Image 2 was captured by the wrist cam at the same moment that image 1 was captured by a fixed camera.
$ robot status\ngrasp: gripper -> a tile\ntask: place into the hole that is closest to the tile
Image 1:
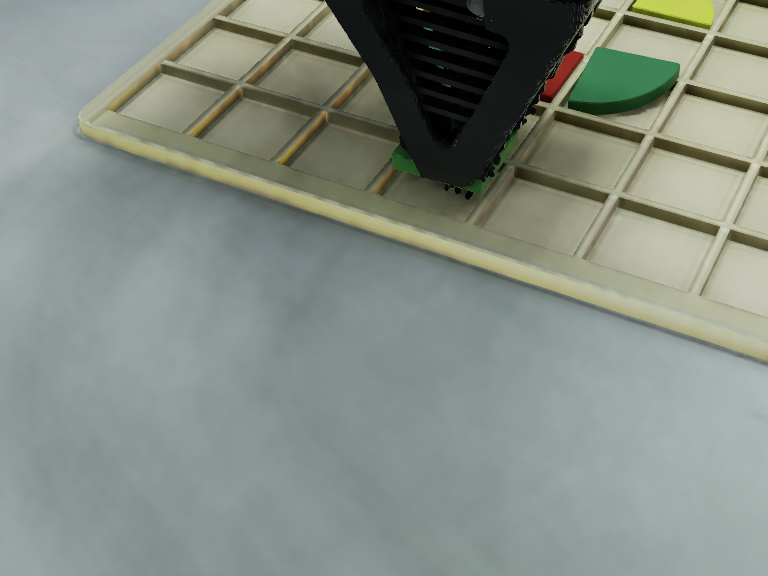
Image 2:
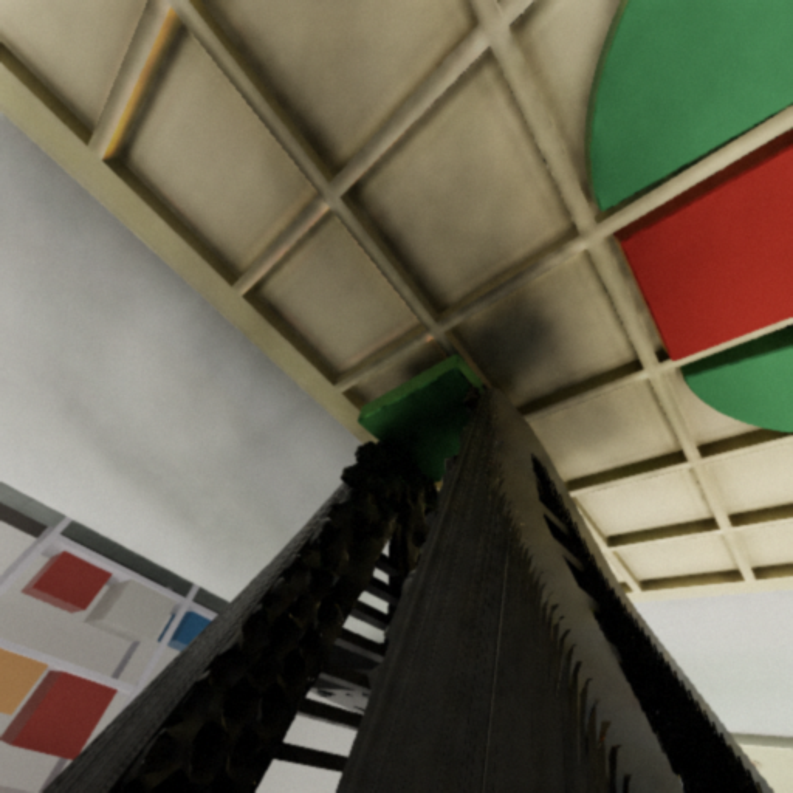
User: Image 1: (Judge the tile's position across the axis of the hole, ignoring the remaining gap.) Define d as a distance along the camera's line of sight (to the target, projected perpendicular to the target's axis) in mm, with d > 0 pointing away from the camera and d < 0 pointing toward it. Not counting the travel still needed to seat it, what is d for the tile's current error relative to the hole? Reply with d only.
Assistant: 4.1
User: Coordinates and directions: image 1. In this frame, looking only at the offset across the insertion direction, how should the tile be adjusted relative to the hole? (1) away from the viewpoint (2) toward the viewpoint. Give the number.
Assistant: 2
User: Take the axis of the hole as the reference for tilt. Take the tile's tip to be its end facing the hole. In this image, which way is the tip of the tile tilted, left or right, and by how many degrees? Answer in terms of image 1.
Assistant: Left, 2 degrees
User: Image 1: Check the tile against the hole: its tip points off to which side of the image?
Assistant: Left
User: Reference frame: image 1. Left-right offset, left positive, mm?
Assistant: -4.2 mm
